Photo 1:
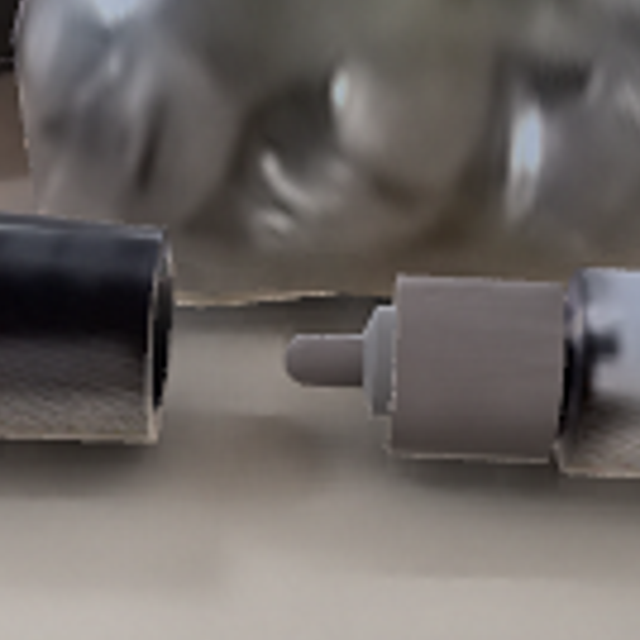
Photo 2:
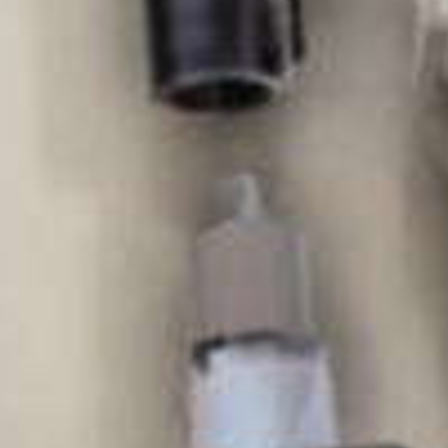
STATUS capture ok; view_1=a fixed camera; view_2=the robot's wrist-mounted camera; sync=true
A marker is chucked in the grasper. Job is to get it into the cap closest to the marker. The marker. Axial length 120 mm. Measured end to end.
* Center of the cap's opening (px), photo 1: (160, 337)
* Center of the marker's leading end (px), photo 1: (282, 359)
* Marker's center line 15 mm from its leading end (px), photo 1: (453, 368)
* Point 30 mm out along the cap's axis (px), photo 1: (507, 363)
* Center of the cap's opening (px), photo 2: (220, 95)
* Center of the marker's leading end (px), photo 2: (237, 172)
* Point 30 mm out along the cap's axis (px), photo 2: (233, 311)
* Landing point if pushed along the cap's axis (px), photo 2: (233, 99)
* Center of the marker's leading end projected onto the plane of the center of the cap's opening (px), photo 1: (162, 350)
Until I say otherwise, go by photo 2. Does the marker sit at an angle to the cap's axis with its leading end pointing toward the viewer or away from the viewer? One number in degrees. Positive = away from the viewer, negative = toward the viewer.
+0.7
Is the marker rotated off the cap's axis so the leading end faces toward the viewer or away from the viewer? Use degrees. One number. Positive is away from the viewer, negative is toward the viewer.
+0.7
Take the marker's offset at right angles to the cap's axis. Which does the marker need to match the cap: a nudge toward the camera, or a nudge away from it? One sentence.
It needs a nudge toward the camera.
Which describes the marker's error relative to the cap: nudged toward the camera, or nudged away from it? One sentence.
It's nudged away from the camera.
